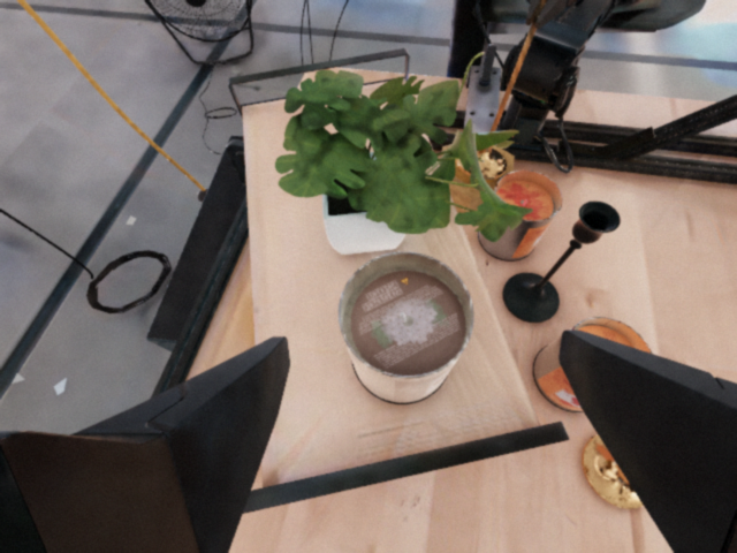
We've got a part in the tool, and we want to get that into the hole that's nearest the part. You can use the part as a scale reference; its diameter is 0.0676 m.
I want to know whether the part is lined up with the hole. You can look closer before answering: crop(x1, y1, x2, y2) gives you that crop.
crop(370, 0, 680, 310)
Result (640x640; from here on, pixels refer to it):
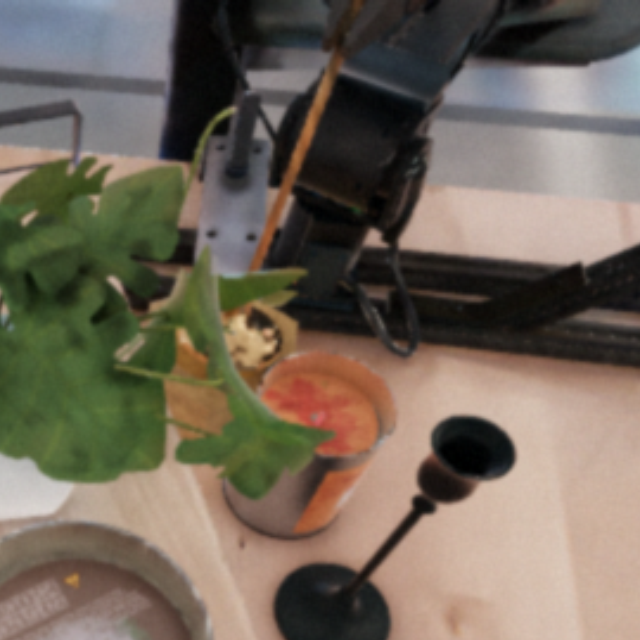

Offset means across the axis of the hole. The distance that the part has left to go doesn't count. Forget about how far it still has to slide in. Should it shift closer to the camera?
No

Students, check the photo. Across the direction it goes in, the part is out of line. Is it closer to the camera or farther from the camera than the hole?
Closer
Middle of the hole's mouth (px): (218, 342)
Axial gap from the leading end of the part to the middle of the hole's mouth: 1.47 cm
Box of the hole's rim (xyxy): [167, 305, 271, 382]
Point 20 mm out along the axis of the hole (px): (225, 319)
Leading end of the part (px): (227, 336)

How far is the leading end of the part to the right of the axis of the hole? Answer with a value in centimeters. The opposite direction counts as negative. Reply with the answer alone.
0.43

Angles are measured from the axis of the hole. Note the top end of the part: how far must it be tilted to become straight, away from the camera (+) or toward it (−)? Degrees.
-9°

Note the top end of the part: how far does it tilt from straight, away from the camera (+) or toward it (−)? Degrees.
9°
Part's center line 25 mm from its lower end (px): (240, 302)

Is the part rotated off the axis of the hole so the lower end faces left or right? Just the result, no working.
Left

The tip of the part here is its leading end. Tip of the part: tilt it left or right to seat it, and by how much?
Right by 4°
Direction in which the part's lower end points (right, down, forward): [-0.07, 0.56, 0.83]
